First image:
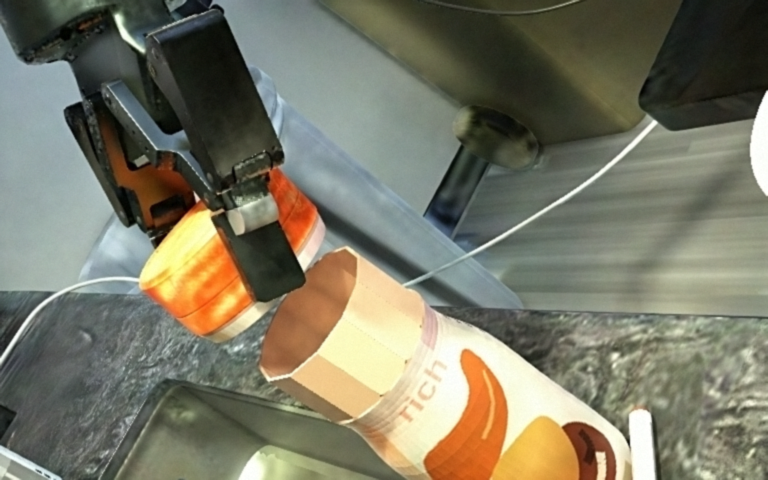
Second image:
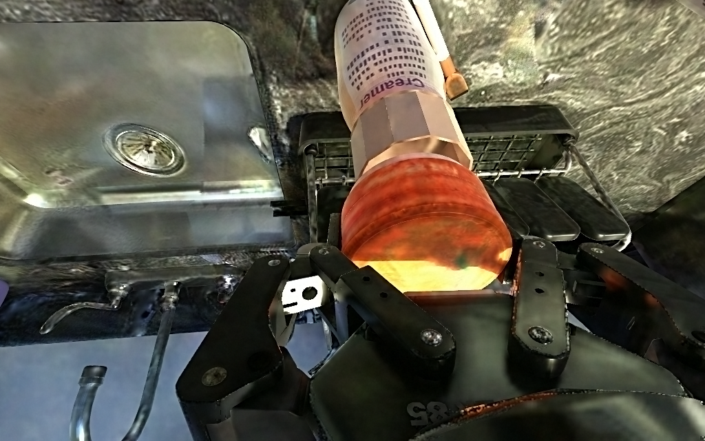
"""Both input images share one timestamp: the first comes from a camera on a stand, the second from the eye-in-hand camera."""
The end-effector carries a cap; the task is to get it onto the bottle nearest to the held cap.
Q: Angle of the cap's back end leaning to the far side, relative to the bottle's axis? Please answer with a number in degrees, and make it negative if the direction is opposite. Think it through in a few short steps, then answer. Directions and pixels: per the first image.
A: If it were straight, the cap would be seen about 70° from end-on
It's seen about 76° from end-on
Its back end leans 76 - 70 = 6° to the far side, so its leading end points to the near side
Answer: 6
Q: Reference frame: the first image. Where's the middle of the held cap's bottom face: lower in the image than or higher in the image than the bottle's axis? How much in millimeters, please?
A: 1.2 mm higher
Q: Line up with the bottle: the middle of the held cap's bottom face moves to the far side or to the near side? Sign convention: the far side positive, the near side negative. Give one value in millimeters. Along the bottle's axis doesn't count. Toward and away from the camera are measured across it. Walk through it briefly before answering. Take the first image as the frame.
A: The first image: leading end at [267, 281], bottle at [308, 312]
The second image: leading end at [410, 207], bottle at [413, 180]
Let g be the gap along the axis, d the offset away from the first image's camera, and s the offset downward in the first image
s ≈ -1.2 mm
In the first image it looks 20.9 mm out along the axis: 0.92 g + 0.39 d = 20.9
In the second image it looks -4.9 mm across the axis (right is positive): -0.84 d - 0.54 s = -4.9
Solving: g = 19.9 mm, d = 6.6 mm
Answer: -6.6
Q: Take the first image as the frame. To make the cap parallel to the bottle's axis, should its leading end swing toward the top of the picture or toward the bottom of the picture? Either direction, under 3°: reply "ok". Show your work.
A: Leading end at [267, 281]
30 mm back along its center line: [215, 231]
If it were straight, that would be at [209, 241]
The difference has a component of 11.5 px toward the top of the picture
At about 2.5 px/mm, that's 11.5 / 2.5 = 4.6 mm
Its back end leans asin(4.6 / 30) = 9° that way, so its leading end points toward the bottom of the picture
Answer: Up
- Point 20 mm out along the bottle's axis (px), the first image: [270, 286]
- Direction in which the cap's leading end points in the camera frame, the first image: [0.68, 0.67, 0.29]
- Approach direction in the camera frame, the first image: [0.74, 0.54, 0.40]
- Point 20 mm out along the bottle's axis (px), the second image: [420, 209]
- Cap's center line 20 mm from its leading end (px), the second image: [416, 237]
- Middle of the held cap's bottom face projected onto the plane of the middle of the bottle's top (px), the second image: [403, 178]
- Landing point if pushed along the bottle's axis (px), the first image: [305, 306]
